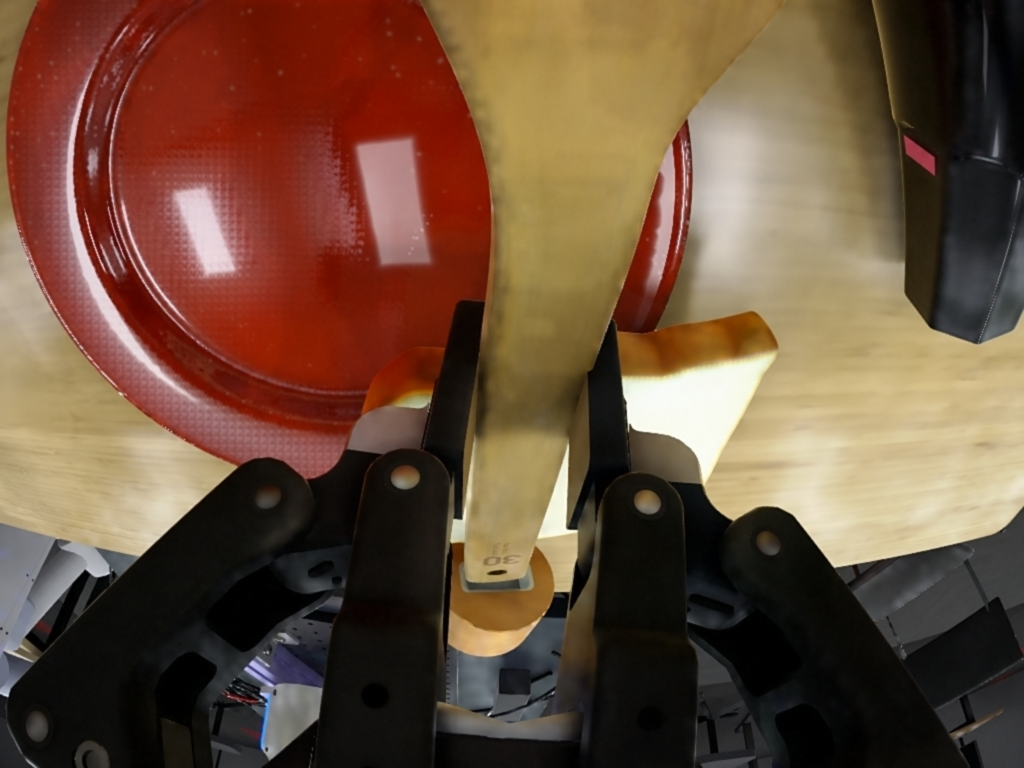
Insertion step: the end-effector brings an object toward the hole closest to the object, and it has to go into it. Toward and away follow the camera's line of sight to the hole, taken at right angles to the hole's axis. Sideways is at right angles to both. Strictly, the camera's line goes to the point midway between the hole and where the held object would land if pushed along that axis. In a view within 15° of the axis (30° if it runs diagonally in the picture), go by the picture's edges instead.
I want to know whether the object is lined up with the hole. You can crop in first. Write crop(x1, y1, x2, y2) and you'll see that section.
crop(390, 390, 620, 620)
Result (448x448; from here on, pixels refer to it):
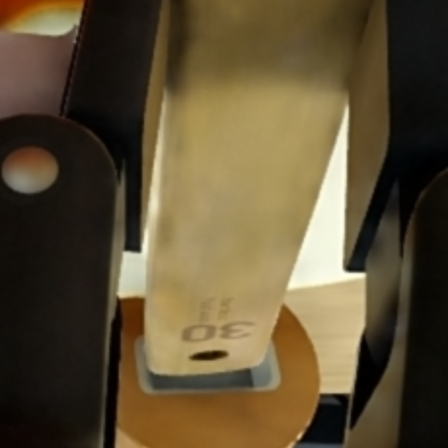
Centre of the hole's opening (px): (208, 363)
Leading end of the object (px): (203, 357)
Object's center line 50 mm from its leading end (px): (218, 274)
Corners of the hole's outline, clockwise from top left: (141, 338), (263, 336), (274, 386), (148, 390)
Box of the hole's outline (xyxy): [141, 336, 274, 390]
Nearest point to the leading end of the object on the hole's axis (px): (223, 334)
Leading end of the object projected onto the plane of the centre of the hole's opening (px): (189, 385)
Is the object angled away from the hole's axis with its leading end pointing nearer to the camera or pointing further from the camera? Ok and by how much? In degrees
Further, 15°
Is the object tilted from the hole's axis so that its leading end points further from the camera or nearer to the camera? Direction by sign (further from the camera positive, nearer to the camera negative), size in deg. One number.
15
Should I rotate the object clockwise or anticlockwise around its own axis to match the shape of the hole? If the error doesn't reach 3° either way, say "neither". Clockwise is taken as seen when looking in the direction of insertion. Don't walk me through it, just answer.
neither
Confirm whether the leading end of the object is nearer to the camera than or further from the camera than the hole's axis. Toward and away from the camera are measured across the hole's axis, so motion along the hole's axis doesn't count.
Nearer
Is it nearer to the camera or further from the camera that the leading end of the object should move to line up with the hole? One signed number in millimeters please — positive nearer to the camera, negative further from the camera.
-7.5
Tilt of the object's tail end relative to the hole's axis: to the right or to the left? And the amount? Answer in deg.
Left, 5°
